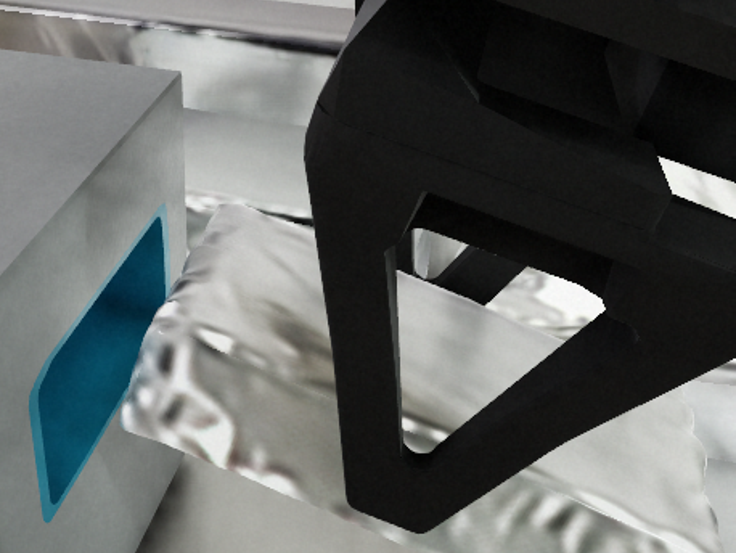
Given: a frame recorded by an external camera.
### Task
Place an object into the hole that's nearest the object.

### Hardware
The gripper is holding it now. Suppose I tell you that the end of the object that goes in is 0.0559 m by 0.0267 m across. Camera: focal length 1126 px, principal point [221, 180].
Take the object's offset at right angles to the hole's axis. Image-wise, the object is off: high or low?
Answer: High

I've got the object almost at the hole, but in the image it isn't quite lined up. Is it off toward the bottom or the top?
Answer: top

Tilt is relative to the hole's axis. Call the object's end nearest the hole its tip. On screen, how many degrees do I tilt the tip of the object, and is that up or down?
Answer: 12°, down

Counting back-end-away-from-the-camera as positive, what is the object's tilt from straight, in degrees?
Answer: 14 degrees

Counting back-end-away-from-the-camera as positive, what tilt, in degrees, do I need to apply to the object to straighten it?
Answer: -14 degrees

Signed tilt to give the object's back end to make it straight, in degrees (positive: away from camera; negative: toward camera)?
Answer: -14°

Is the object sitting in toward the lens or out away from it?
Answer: out
